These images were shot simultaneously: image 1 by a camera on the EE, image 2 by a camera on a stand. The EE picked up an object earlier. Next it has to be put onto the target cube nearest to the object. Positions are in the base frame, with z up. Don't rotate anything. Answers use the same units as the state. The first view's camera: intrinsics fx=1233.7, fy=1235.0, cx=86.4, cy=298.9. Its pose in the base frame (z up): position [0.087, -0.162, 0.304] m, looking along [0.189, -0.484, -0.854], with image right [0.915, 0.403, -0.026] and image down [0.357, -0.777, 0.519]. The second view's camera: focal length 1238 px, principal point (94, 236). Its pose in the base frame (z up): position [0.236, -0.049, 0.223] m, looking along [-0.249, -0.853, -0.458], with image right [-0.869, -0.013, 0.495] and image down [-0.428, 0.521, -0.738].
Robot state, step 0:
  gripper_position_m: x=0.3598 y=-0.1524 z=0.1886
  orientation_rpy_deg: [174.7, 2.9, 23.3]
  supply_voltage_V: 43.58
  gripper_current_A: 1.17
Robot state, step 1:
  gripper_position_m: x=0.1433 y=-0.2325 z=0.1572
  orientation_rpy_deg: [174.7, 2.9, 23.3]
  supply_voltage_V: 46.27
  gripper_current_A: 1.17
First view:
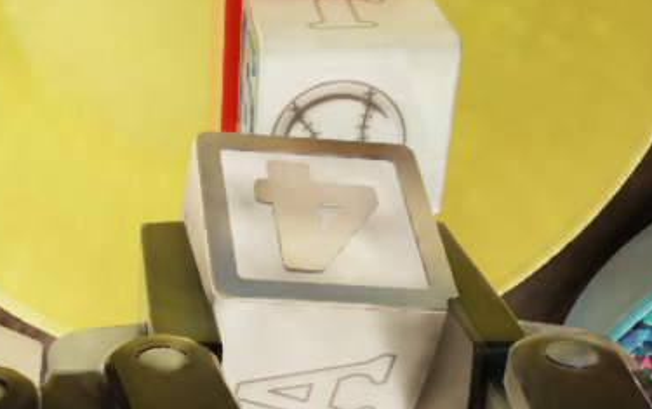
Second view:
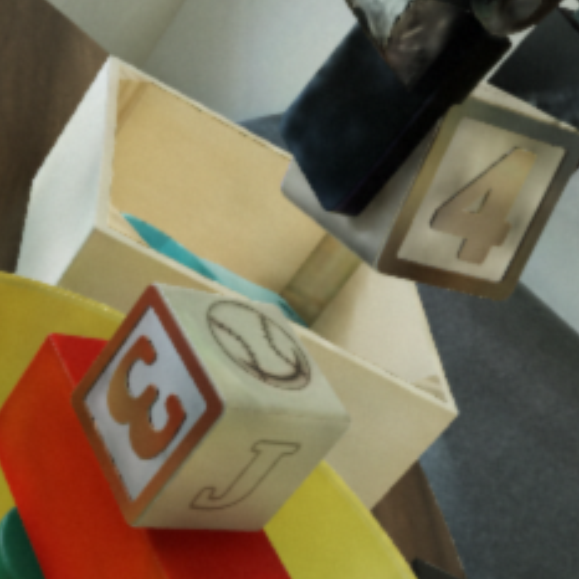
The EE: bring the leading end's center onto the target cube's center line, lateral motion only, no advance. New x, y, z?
x=0.1548 y=-0.2248 z=0.1572

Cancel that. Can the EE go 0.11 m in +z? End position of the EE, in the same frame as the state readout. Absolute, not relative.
x=0.1433 y=-0.2325 z=0.2672

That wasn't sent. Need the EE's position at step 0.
x=0.3598 y=-0.1524 z=0.1886
